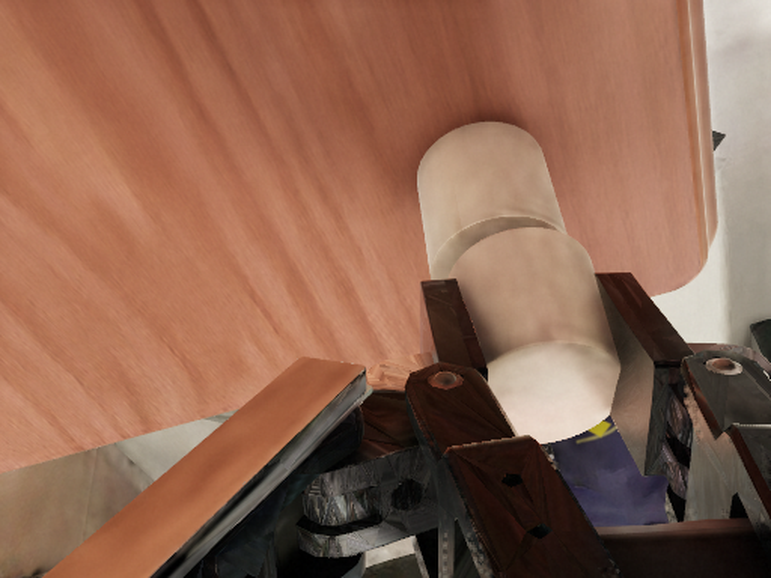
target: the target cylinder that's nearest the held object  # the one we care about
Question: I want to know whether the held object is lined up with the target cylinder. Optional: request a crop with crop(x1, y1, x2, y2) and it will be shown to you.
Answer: crop(340, 150, 650, 460)
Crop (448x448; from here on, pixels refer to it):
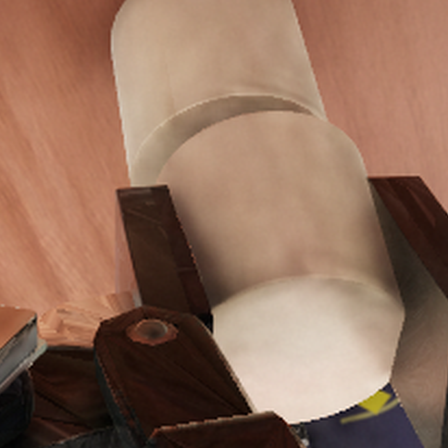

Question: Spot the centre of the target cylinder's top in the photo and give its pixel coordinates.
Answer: (232, 170)

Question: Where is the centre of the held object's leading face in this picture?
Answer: (258, 188)

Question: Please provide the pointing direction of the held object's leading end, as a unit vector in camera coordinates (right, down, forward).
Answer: [-0.06, -0.70, 0.71]

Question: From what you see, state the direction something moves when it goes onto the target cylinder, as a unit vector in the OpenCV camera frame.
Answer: [-0.08, -0.73, 0.68]

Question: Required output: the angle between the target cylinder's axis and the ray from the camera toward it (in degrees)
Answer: 47 deg

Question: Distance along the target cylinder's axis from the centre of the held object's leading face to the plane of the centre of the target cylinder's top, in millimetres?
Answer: 4.3 mm

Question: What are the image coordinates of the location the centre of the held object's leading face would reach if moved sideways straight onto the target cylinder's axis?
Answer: (237, 193)

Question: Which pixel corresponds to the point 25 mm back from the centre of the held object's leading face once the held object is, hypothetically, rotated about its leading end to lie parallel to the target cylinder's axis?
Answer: (295, 334)

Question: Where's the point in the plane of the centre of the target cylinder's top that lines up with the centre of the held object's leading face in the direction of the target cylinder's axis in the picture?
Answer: (252, 166)

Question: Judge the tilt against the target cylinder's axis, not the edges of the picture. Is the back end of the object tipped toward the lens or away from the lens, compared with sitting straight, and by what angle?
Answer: Toward the lens, 3°

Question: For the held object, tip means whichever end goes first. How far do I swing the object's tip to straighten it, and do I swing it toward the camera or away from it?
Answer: 3°, toward the camera

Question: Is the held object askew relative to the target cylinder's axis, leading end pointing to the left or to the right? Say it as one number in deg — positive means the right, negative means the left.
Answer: 1

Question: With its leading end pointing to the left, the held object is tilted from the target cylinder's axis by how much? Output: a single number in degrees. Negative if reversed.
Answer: -1

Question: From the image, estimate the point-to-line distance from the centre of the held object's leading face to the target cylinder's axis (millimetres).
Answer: 2.8 mm
